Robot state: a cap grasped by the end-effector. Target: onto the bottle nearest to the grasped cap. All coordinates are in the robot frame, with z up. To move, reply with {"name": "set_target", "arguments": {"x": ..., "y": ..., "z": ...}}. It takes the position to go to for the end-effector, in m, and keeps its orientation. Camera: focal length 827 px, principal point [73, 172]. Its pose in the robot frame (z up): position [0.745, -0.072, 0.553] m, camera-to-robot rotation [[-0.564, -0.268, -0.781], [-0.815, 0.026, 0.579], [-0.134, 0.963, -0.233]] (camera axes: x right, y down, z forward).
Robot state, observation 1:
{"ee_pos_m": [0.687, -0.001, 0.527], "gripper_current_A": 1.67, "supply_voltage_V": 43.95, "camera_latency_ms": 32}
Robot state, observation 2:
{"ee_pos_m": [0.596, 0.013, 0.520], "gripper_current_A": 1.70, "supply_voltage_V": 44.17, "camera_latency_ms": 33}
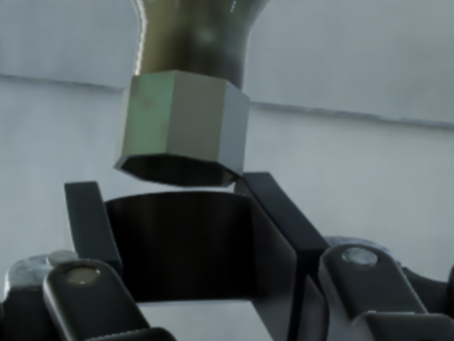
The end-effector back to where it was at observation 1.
{"name": "set_target", "arguments": {"x": 0.687, "y": -0.001, "z": 0.527}}
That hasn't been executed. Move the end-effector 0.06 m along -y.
{"name": "set_target", "arguments": {"x": 0.596, "y": -0.047, "z": 0.520}}
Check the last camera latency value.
33 ms
